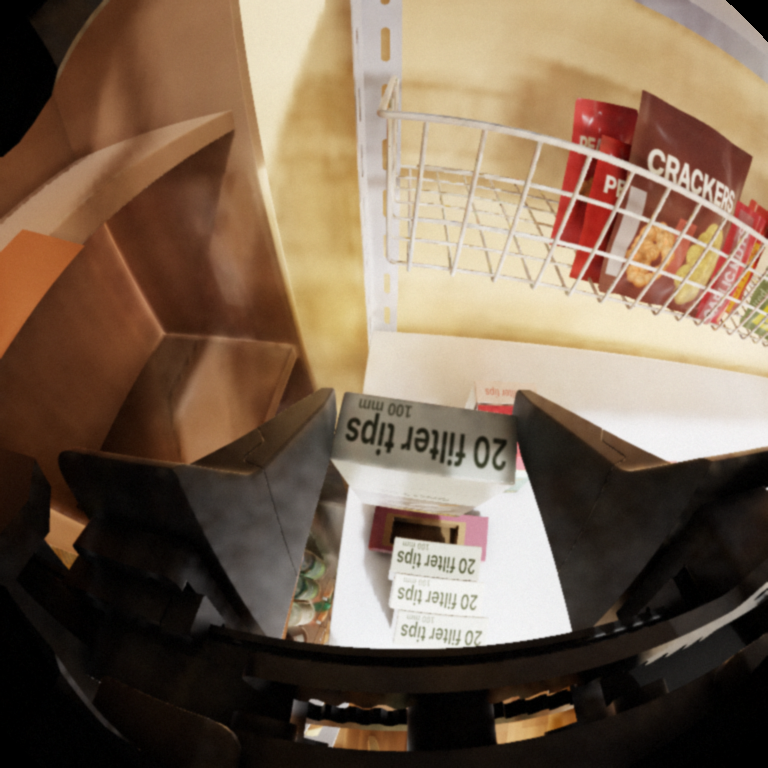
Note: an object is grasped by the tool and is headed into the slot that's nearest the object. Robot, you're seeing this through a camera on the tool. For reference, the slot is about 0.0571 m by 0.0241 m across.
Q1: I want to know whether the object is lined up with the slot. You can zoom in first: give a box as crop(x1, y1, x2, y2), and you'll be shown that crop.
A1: crop(270, 280, 580, 590)
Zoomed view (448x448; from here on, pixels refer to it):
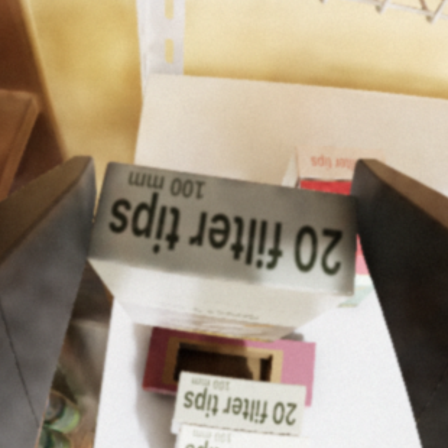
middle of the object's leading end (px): (206, 306)
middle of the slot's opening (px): (223, 367)
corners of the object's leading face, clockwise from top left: (141, 267), (279, 287), (272, 343), (131, 322)
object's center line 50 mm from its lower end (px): (214, 279)
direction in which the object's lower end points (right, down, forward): [0.03, 0.45, 0.89]
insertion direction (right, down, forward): [0.01, 0.57, 0.82]

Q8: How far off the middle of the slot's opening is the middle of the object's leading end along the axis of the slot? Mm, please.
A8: Hard to tell when looking along the axis: probably 87 to 119 mm. A side view would help.
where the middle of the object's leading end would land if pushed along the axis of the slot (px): (193, 360)
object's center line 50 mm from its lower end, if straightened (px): (217, 256)
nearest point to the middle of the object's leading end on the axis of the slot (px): (251, 316)

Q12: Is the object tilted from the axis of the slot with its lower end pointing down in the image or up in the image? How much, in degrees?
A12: up, 8 deg

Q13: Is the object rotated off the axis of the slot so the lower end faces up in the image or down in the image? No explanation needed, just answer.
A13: up

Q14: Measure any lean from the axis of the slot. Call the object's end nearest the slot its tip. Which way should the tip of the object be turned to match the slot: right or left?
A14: Left

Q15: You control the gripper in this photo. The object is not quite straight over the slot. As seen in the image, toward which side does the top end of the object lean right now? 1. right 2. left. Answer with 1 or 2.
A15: 2

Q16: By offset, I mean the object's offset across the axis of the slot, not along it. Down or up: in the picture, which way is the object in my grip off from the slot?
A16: up

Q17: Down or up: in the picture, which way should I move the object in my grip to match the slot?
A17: down
